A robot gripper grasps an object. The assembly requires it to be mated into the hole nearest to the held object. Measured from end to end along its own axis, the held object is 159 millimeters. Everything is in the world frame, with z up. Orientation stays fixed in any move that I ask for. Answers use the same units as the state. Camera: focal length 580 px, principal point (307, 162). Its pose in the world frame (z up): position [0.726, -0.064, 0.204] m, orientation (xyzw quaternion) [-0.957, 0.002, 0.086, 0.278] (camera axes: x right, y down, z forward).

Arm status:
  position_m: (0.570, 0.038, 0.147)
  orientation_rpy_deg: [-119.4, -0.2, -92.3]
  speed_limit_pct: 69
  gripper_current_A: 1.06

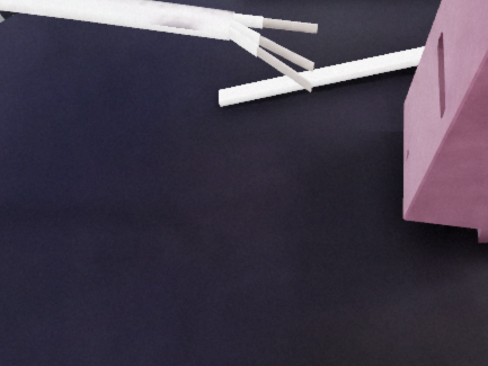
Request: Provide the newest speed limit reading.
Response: 69%

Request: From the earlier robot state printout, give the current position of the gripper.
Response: (0.570, 0.038, 0.147)

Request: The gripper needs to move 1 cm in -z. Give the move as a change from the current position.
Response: (0.000, 0.000, -0.010)
